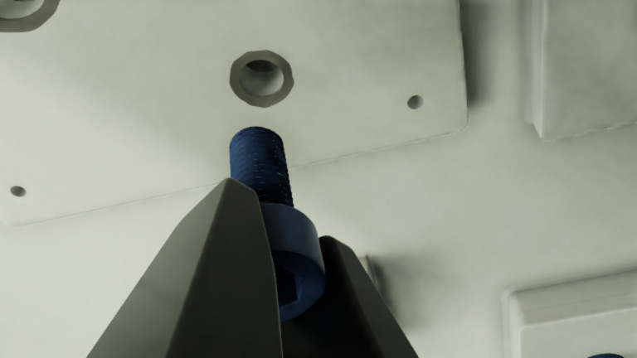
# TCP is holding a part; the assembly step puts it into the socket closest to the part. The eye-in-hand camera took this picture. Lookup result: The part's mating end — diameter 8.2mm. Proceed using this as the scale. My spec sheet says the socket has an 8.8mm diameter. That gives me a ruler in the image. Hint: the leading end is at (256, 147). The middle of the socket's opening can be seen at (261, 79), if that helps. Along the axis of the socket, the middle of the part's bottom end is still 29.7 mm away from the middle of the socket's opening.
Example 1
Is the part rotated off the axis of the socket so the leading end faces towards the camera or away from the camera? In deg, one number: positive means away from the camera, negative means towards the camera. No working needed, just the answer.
4
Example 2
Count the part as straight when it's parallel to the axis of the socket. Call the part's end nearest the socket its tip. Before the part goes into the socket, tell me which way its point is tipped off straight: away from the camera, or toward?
Away
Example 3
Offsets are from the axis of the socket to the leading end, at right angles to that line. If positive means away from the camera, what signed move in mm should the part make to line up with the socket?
+7 mm
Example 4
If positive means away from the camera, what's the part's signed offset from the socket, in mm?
-7 mm
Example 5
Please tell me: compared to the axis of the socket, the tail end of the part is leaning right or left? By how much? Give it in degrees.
Right, 5°
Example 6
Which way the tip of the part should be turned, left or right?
It should be turned to the right.
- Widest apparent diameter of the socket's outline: 45 px
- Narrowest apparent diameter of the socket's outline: 38 px
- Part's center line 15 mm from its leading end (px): (263, 212)
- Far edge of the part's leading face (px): (255, 168)
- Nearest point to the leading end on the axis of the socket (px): (256, 180)
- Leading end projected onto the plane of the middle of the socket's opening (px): (261, 49)
